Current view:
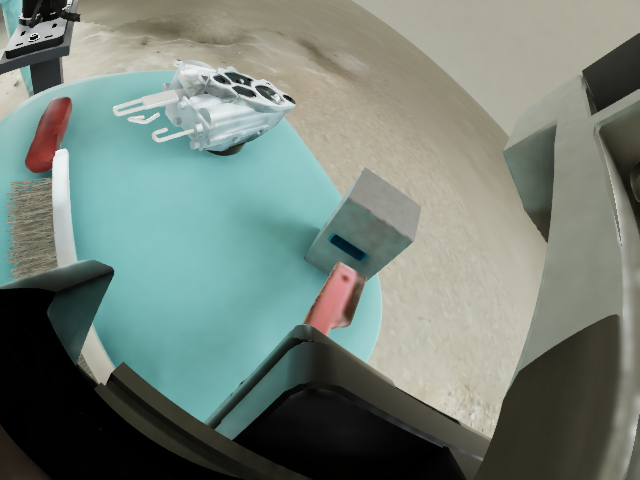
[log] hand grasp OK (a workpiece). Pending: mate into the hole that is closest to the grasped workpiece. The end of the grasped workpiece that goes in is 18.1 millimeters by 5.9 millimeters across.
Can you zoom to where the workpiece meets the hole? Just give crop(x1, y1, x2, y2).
crop(250, 210, 420, 380)
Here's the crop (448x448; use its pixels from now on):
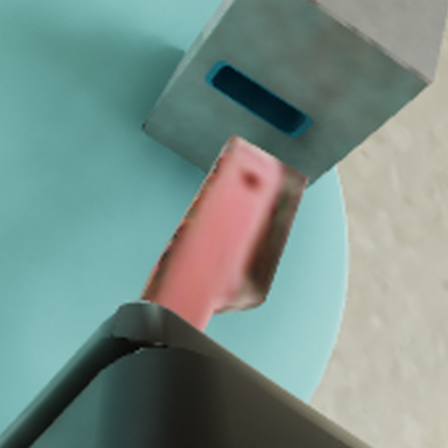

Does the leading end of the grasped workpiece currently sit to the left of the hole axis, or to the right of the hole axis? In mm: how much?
6.4 mm right

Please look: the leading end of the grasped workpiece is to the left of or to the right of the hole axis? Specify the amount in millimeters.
6.4 mm right

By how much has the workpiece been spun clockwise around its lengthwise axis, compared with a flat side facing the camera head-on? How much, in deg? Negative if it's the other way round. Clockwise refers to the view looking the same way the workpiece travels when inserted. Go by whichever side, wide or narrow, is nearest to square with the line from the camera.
15

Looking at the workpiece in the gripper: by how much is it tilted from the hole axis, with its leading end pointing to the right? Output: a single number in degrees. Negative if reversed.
0

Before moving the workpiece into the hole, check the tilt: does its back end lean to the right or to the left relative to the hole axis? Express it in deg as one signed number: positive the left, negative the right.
0

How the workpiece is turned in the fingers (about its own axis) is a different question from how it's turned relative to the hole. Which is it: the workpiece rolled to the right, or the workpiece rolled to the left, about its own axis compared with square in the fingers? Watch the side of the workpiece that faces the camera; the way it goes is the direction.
Left

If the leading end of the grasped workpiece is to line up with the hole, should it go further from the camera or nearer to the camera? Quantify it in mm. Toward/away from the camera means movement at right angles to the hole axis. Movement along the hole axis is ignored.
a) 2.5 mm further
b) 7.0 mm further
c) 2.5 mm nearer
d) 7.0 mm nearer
d

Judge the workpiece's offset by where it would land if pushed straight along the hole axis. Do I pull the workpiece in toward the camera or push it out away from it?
Pull it in toward the camera, 7.0 mm.

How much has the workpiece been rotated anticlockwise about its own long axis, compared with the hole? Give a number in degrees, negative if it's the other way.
1

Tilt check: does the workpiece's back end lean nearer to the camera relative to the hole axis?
Yes
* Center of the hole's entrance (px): (258, 100)
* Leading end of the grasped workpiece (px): (268, 159)
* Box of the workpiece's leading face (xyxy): [226, 130, 308, 186]
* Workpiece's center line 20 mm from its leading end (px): (236, 234)
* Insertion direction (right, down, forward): [0.38, -0.65, 0.66]
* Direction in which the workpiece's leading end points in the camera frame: [0.36, -0.59, 0.72]
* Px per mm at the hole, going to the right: 5.1
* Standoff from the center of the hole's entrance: 6.8 mm
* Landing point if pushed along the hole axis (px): (278, 134)
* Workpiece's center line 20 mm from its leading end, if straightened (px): (233, 239)
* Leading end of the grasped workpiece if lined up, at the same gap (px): (247, 124)
